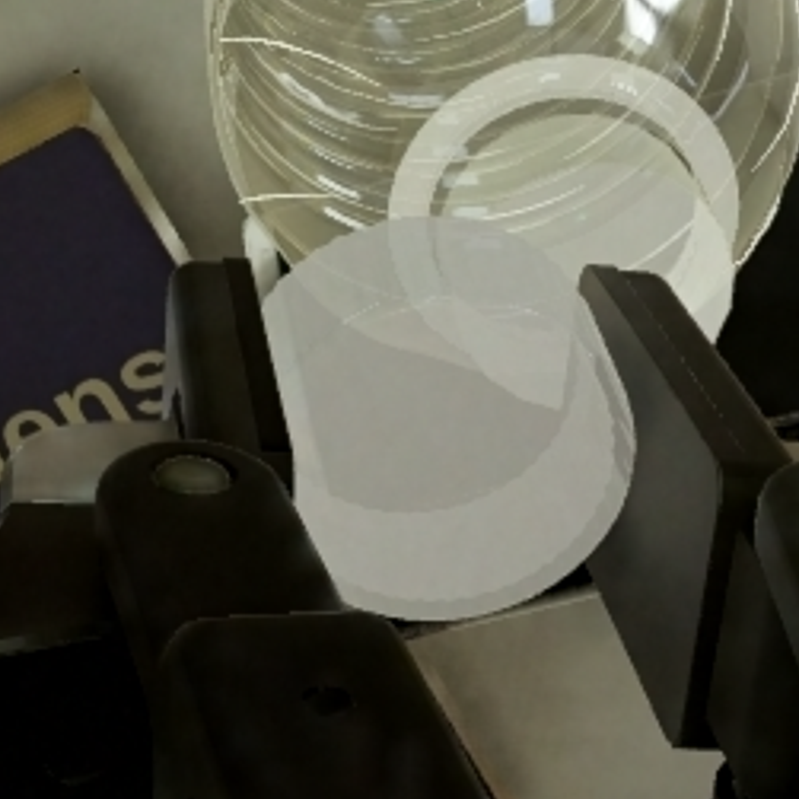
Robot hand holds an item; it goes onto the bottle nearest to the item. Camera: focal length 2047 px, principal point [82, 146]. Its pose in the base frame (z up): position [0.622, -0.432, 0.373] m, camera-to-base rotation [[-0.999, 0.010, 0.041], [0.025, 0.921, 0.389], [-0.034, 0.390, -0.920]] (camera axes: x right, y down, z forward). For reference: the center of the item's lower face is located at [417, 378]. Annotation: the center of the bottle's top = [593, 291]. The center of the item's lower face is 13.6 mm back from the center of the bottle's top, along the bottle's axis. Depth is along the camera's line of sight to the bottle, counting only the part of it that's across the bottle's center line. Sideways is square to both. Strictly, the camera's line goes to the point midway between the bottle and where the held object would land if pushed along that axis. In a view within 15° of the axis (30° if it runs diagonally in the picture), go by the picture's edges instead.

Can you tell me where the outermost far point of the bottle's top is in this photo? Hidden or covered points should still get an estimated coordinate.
[629, 406]
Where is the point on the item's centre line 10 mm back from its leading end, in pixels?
[437, 444]
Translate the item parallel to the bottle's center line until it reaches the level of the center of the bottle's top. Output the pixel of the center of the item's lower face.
[399, 300]
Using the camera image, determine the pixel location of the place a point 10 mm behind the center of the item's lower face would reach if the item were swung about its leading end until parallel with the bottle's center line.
[433, 443]
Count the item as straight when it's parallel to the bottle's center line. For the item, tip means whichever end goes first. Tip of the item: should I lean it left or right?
Right.
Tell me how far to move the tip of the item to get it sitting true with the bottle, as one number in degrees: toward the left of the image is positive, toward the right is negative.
-2°
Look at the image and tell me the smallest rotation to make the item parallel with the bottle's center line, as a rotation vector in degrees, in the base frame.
[0, 2, 0]
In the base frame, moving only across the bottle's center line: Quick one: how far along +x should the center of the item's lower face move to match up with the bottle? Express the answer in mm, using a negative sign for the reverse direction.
-16.5
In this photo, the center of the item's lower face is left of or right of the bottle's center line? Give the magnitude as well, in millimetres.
15.8 mm left
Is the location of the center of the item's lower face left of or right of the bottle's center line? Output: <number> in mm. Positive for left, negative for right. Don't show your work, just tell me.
15.8
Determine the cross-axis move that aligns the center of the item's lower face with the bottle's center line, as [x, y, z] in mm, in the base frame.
[-16.5, -0.8, 0.0]
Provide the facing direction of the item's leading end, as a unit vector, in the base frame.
[0.03, -0.01, -1.00]
